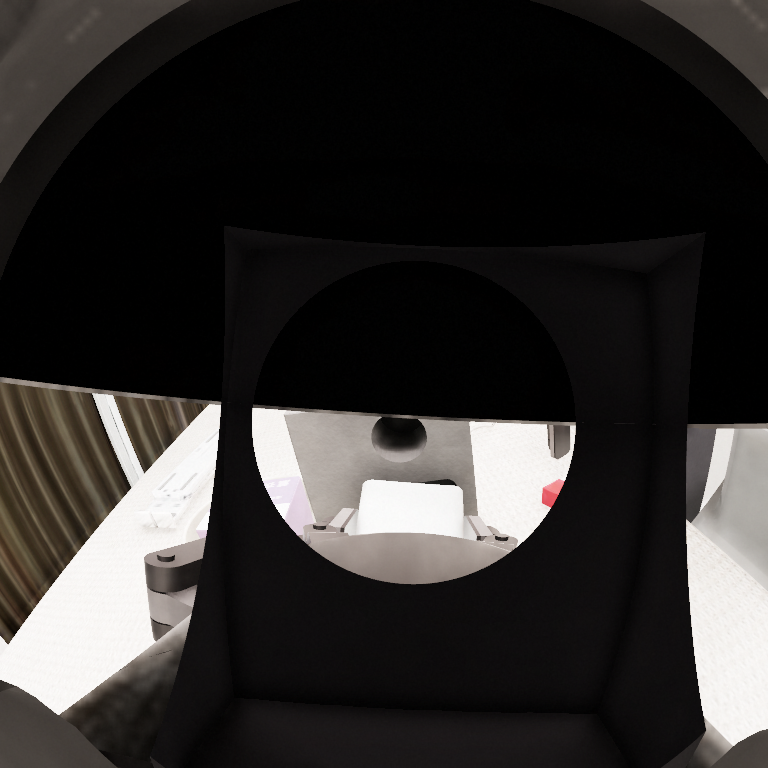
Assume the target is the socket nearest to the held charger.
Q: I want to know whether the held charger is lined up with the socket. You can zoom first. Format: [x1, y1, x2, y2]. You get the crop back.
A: [330, 410, 520, 600]
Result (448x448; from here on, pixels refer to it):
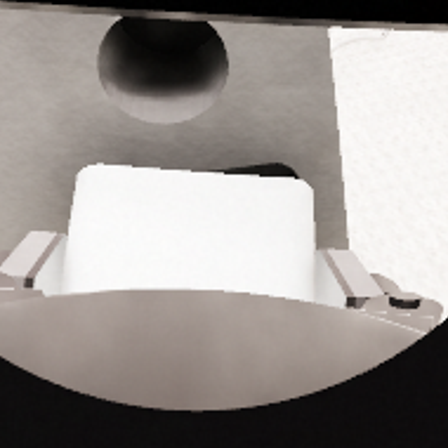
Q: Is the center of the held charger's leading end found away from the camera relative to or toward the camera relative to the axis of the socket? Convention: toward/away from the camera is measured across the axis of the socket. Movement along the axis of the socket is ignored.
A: toward
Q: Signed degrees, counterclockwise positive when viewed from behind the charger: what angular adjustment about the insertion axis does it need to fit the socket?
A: +13.3
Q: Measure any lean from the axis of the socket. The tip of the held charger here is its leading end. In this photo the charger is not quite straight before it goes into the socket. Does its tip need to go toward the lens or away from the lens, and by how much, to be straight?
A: Away from the lens, 23.7°
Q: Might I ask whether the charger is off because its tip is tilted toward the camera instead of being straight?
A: Yes
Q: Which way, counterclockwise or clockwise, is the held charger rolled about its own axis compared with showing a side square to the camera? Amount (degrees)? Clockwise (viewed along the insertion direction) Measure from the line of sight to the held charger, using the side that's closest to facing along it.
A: 1.9° clockwise
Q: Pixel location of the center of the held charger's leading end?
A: (192, 204)
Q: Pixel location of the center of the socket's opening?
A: (191, 224)
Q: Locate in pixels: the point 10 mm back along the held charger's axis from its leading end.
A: (190, 244)
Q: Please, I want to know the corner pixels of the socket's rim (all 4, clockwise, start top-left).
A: (70, 186), (297, 159), (308, 258), (94, 280)
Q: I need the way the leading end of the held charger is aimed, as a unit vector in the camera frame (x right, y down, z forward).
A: [0.10, -0.66, 0.75]
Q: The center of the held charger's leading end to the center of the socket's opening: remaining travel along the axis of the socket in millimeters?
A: 6.2 mm
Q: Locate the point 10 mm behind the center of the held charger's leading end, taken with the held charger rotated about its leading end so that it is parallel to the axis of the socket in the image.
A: (191, 231)
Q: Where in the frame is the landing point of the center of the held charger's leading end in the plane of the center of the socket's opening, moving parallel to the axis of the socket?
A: (193, 189)
